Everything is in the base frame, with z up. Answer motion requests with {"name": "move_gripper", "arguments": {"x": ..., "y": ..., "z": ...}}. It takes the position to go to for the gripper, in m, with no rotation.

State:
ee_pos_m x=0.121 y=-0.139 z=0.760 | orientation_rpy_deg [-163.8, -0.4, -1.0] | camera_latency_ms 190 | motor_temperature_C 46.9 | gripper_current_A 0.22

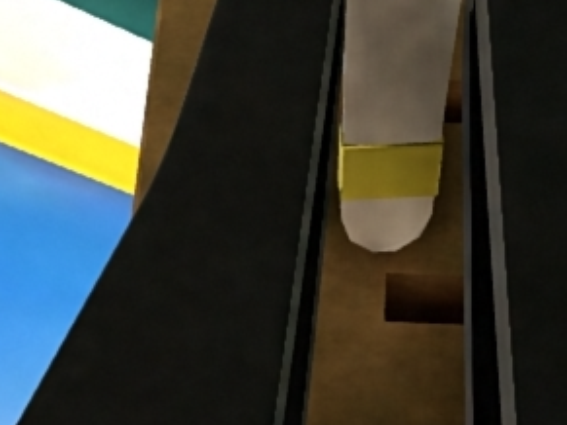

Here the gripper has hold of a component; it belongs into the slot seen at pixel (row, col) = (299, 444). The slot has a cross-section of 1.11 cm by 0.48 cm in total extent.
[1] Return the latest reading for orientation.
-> [-163.8, -0.4, -1.0]
